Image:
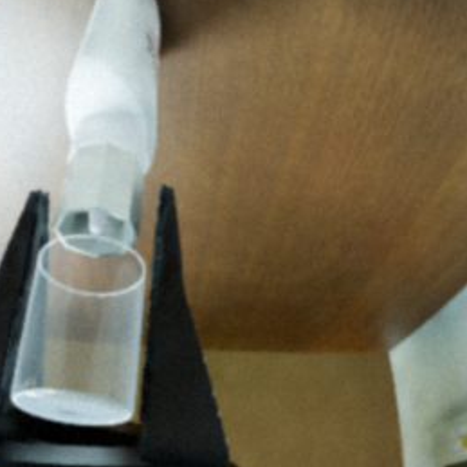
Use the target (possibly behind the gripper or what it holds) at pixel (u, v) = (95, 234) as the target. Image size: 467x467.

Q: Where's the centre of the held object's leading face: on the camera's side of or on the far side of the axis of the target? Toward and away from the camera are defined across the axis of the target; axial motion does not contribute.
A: far side
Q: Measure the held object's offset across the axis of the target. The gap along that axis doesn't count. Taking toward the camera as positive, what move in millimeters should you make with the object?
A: 2.3 mm
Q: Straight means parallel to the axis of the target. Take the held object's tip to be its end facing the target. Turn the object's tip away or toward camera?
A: toward
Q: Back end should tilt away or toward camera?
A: away
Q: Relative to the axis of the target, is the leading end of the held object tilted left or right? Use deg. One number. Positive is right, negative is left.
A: -1
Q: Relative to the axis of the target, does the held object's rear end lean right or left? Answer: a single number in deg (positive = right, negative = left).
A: 1
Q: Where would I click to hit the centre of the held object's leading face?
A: (91, 267)
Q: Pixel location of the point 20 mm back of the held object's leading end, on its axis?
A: (82, 331)
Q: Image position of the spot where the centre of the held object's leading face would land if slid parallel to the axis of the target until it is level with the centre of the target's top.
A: (96, 238)
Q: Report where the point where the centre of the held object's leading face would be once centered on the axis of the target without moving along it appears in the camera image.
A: (90, 263)
